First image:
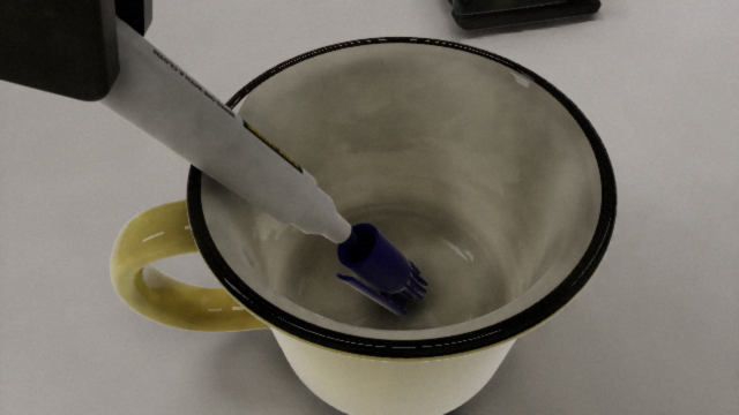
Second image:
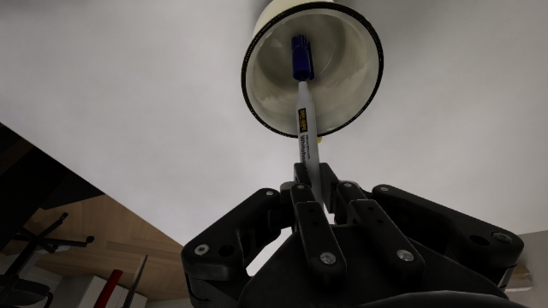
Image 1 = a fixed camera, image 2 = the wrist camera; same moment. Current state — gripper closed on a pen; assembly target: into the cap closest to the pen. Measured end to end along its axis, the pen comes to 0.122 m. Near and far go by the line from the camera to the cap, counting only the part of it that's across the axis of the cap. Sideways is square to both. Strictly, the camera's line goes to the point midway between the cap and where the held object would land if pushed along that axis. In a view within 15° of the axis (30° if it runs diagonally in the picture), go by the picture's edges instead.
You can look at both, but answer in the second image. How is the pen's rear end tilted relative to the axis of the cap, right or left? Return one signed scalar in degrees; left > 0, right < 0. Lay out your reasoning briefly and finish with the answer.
Leading end at (302, 75)
50 mm back along its center line: (306, 130)
If it were straight, that would be at (307, 128)
The difference has a component of 0.2 px left
At about 1.26 px/mm, that's 0.2 / 1.26 = 0.2 mm
Its rear end leans asin(0.2 / 50) = 0° that way
Answer: 0
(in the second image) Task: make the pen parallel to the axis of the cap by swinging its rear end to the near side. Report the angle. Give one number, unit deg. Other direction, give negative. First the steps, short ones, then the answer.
If it were straight, the pen would be seen about 54° from end-on
It's seen about 56° from end-on
Its rear end leans 56 - 54 = 2° to the far side, so its leading end points to the near side
Answer: 2
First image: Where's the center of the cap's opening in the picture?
(357, 244)
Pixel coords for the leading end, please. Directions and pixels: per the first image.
(355, 243)
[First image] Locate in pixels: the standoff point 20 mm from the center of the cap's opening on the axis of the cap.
(319, 213)
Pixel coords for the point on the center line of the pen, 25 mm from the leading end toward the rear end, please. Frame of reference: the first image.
(303, 204)
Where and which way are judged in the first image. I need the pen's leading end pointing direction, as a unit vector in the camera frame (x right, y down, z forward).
[0.55, 0.48, 0.69]
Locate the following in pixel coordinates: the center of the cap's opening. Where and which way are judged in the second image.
(301, 75)
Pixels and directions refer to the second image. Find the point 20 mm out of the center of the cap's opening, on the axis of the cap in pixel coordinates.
(303, 95)
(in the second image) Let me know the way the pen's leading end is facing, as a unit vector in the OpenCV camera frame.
[-0.05, -0.96, 0.26]
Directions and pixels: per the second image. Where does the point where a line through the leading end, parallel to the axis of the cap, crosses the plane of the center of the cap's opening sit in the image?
(302, 75)
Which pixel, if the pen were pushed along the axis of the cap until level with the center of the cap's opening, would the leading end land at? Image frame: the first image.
(357, 244)
